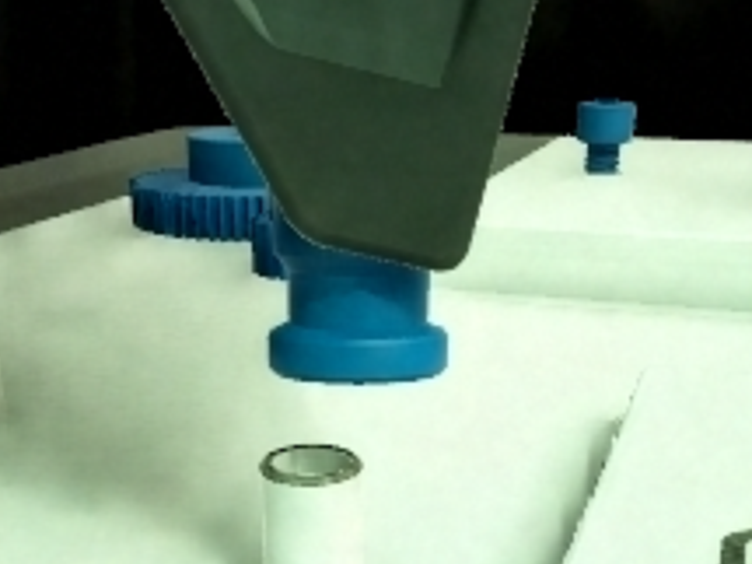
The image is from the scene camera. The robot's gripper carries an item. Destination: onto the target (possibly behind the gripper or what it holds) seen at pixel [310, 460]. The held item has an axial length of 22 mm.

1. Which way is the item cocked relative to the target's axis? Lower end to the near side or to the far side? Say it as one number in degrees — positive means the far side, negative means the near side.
-8
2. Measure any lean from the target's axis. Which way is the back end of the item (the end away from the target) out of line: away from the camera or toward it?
Away from the camera
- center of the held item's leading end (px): [358, 371]
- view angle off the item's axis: 81°
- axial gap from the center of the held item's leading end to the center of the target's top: 6.6 mm
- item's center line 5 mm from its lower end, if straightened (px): [357, 309]
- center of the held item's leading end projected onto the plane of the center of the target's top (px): [358, 450]
